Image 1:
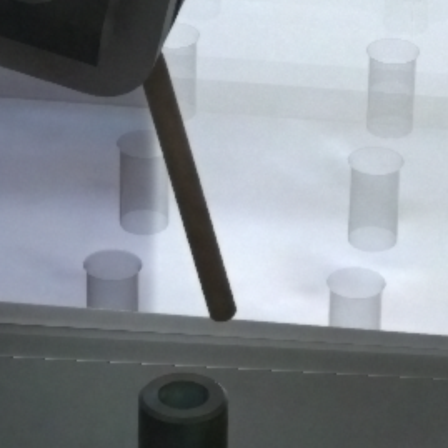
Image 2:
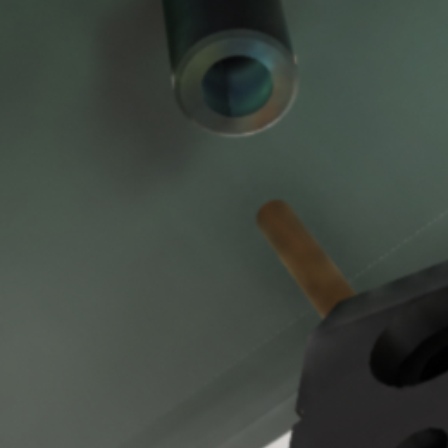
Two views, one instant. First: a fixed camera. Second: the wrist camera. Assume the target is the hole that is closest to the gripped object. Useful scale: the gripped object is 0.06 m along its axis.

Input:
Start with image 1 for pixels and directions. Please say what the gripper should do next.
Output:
Swing the gripped object's rear end 15° to the right, pivoting on its leading end. Shift the gripped object 3.5 mm to the left and 6.6 mm nearer to the camera. Then slide it straight in.
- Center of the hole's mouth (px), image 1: (183, 394)
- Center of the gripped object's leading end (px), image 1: (224, 315)
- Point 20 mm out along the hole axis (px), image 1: (185, 200)
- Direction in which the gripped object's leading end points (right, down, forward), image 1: [0.21, 0.83, 0.53]
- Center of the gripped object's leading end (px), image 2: (273, 216)
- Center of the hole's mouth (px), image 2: (237, 86)
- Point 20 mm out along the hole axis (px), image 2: (268, 268)
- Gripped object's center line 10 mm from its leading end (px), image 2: (321, 281)
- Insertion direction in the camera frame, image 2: [-0.17, -0.52, 0.84]
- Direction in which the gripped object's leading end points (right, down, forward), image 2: [-0.36, -0.35, 0.86]
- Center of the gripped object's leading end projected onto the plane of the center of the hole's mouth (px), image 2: (267, 180)
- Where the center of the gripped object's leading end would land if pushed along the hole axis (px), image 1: (223, 354)

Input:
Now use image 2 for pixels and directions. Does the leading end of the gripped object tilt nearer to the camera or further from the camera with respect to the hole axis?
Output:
Further

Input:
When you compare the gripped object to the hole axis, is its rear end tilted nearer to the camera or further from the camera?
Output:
Nearer
